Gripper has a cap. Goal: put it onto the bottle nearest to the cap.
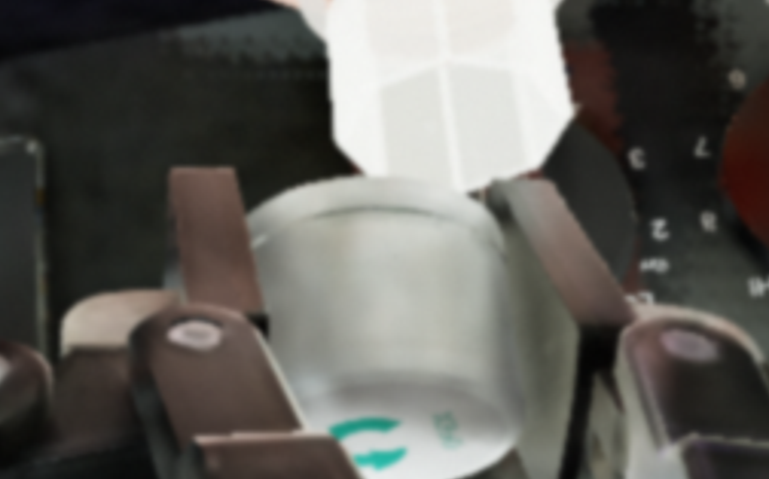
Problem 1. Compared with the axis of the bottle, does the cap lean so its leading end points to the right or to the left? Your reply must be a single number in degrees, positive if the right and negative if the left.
-0.6
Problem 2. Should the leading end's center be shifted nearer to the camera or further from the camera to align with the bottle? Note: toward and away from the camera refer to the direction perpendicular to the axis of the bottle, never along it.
Nearer
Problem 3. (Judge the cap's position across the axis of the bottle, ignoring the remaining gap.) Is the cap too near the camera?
No
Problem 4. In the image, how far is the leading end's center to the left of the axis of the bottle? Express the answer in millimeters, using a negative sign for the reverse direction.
11.4
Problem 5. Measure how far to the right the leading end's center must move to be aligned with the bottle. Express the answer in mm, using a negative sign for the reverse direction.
11.4
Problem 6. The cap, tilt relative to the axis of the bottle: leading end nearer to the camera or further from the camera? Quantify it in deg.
0.9 deg nearer
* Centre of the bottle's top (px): [451, 129]
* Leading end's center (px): [362, 250]
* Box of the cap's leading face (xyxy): [225, 172, 502, 318]
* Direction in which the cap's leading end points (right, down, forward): [-0.02, -0.79, 0.61]
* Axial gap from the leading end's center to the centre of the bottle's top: 9.1 mm
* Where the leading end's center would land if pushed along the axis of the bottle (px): [356, 185]
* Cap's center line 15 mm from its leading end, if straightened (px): [373, 369]
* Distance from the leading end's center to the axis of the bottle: 14.5 mm
